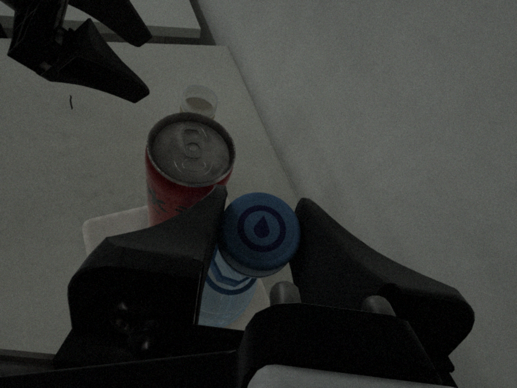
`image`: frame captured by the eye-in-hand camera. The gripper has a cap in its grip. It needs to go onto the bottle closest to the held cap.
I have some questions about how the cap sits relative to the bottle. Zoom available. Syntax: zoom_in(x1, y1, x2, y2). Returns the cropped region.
zoom_in(180, 170, 310, 300)
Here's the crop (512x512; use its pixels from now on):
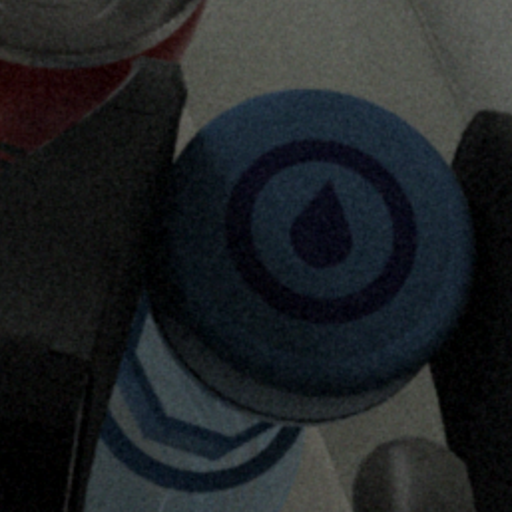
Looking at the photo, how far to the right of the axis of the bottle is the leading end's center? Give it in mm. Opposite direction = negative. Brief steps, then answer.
Leading end at (297, 272), bottle at (222, 346)
Gap along the axis ≈ 31.7 mm
Pushed straight on, it lands at (220, 343)
Its miss has a component of 1.7 px left
Scale that way ≈ 7.6 px/mm
Offset = 1.7 / 7.6 = 0.2 mm
Answer: -0.2
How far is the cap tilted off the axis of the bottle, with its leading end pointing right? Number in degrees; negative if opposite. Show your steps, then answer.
Leading end at (297, 272)
10 mm back along its center line: (315, 239)
If it were straight, that would be at (330, 242)
The difference has a component of 13.9 px left
At about 9.95 px/mm, that's 13.9 / 9.95 = 1.4 mm
Its back end leans asin(1.4 / 10) = 8° that way, so its leading end points right
Answer: 8
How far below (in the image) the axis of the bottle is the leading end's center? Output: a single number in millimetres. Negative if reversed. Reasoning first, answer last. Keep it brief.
Leading end at (297, 272), bottle at (222, 346)
Gap along the axis ≈ 31.7 mm
Pushed straight on, it lands at (220, 343)
Its miss has a component of 2.3 px toward the top of the picture
Scale that way ≈ 7.76 px/mm
Offset = 2.3 / 7.76 = 0.3 mm
Answer: -0.3
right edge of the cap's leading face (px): (443, 280)
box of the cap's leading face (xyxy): [144, 135, 443, 427]
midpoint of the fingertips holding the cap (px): (303, 179)
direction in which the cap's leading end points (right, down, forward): [-0.18, 0.45, 0.87]
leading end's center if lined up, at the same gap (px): (299, 275)
